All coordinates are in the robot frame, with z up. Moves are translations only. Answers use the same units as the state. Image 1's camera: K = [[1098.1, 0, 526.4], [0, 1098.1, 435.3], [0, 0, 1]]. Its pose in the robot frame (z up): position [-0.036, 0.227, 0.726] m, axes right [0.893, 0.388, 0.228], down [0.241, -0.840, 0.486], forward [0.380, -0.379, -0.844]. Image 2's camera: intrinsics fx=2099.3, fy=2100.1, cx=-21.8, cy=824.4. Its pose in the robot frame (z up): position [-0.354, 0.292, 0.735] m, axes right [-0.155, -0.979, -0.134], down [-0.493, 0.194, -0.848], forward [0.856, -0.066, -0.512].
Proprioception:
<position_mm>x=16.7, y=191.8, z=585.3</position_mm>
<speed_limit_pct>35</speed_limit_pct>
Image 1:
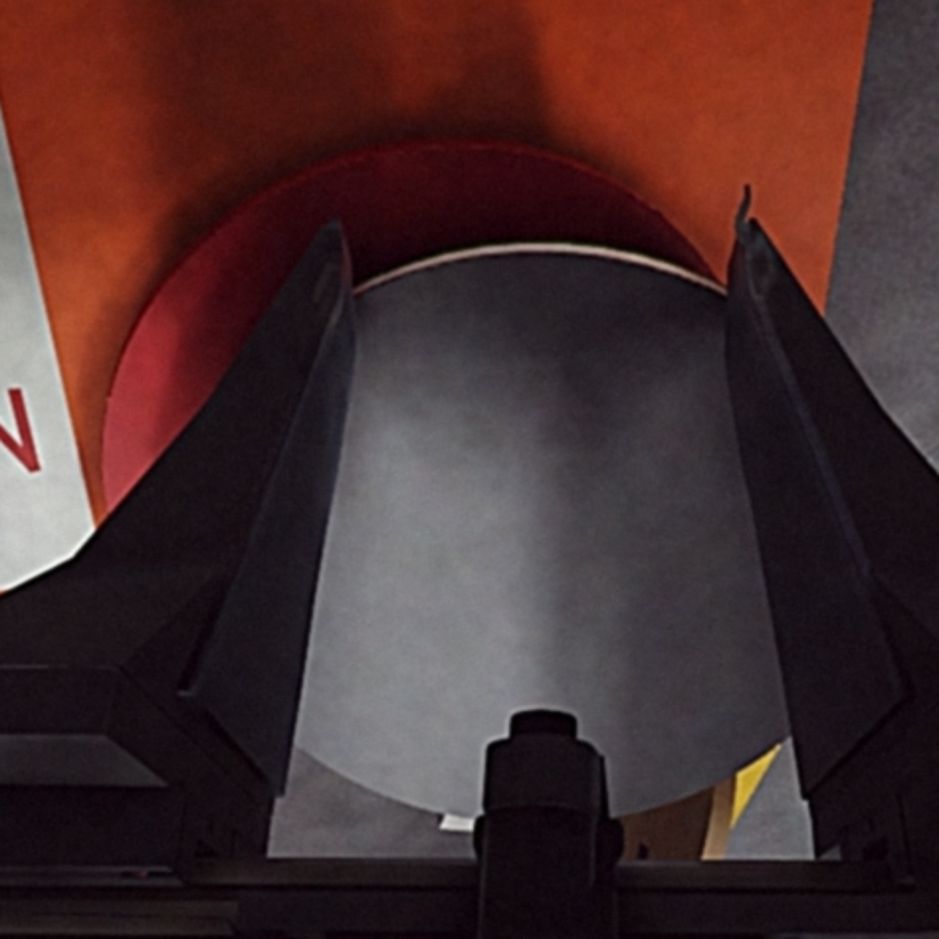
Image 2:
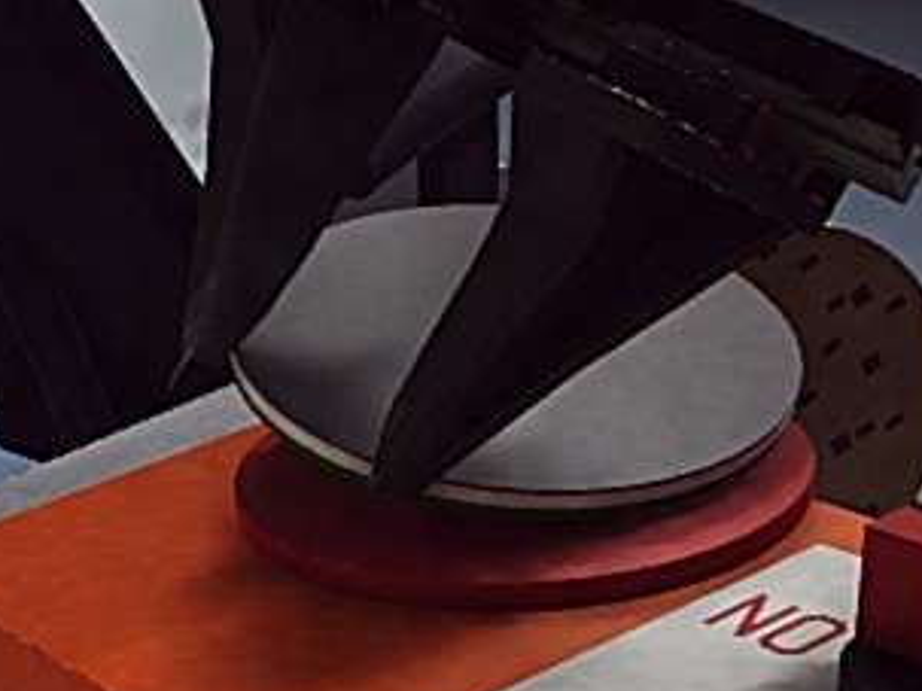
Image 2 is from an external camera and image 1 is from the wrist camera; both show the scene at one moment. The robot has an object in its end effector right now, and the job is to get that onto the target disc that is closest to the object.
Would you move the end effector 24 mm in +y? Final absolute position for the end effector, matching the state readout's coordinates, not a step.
x=16.7, y=215.8, z=585.3
